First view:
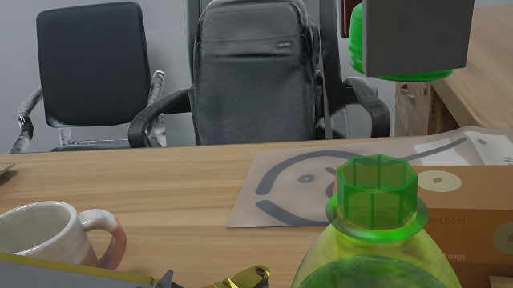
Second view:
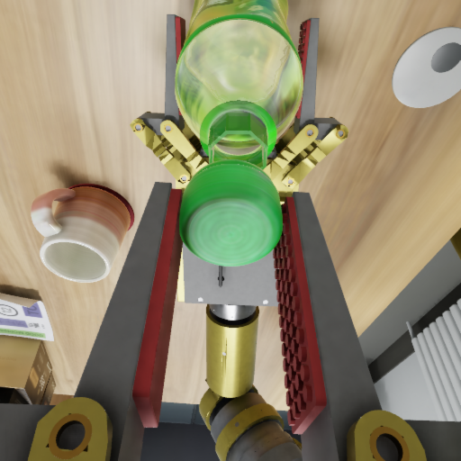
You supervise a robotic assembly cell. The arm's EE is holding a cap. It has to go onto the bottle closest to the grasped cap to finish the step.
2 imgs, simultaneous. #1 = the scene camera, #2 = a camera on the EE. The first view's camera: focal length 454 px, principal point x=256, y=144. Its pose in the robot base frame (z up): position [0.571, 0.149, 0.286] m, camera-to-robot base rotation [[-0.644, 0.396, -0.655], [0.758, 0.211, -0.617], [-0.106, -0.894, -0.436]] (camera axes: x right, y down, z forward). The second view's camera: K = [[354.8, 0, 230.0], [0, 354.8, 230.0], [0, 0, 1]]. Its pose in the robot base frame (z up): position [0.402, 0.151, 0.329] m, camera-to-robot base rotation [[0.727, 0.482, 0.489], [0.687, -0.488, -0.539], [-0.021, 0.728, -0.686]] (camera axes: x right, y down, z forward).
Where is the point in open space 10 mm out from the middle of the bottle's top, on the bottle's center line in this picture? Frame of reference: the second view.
x=237, y=172
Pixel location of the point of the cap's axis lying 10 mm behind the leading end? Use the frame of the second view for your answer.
x=230, y=218
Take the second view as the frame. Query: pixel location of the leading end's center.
x=230, y=198
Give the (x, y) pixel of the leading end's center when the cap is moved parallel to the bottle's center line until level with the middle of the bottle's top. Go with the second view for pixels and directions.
x=232, y=140
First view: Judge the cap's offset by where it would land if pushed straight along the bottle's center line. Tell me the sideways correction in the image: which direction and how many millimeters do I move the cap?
Left, 6.2 mm
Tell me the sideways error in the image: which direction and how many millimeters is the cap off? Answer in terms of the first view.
Right, 6.2 mm
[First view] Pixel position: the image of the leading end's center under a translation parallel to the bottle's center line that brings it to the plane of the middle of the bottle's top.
x=396, y=166
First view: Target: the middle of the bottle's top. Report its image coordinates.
x=376, y=172
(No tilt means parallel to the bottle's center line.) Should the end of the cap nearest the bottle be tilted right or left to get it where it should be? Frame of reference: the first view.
right
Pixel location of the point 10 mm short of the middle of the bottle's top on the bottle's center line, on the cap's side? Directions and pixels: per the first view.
x=376, y=143
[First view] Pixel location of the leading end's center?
x=400, y=67
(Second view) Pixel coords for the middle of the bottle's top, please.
x=237, y=156
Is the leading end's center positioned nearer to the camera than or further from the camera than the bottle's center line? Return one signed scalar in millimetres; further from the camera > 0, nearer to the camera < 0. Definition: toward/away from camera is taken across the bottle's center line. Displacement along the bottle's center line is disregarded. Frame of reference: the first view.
4.2
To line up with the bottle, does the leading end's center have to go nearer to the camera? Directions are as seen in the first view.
Yes
